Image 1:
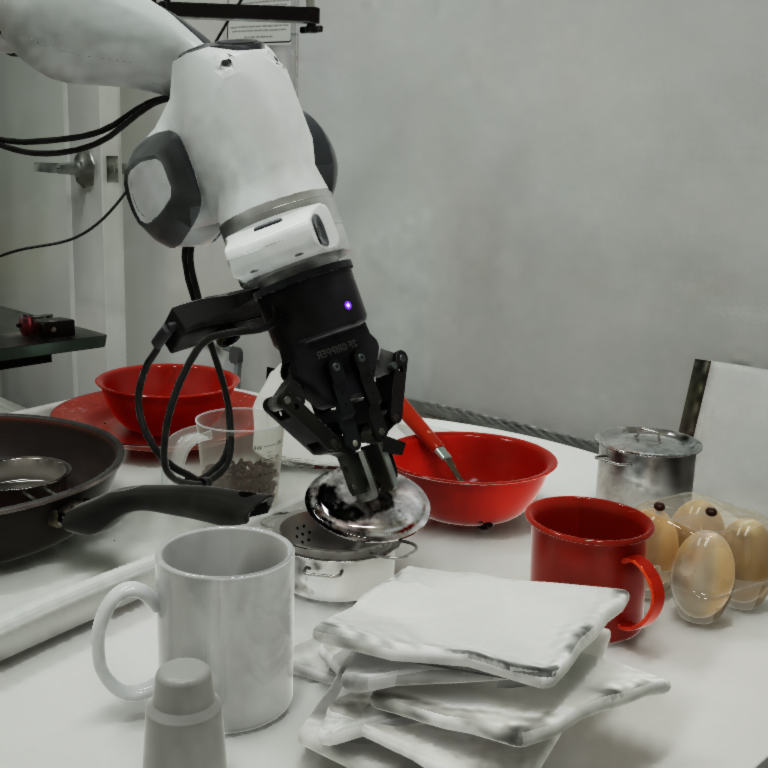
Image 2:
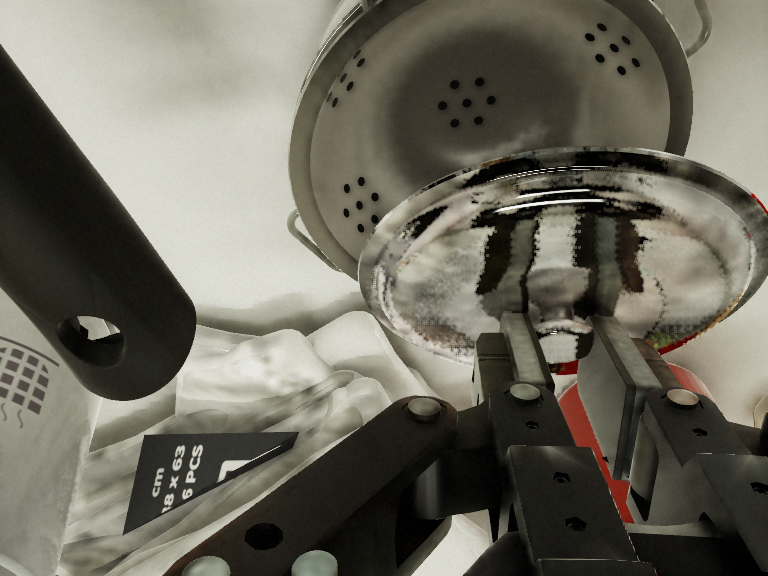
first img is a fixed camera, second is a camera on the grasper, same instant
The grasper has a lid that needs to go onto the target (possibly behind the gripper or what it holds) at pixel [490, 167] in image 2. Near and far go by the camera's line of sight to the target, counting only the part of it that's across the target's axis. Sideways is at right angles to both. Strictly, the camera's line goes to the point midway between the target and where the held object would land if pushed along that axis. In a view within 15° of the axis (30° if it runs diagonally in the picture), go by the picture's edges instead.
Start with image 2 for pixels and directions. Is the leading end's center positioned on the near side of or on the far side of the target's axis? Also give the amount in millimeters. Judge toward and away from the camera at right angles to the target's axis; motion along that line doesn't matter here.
23.5 mm to the far side

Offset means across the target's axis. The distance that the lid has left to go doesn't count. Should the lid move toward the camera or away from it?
toward

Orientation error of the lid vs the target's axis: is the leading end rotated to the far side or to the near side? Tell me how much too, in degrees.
11 degrees to the near side

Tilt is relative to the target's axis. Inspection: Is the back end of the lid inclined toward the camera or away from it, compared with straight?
The back end is inclined 11° away from the camera.

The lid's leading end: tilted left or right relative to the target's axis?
Right
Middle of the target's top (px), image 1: [337, 527]
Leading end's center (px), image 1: [367, 503]
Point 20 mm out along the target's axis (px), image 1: [337, 502]
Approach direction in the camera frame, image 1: [-0.03, 0.97, 0.23]
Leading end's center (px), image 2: [553, 282]
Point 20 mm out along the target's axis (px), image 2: [508, 216]
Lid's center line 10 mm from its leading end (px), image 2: [557, 317]
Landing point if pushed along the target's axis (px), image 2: [531, 226]
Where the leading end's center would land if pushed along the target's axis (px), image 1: [367, 530]
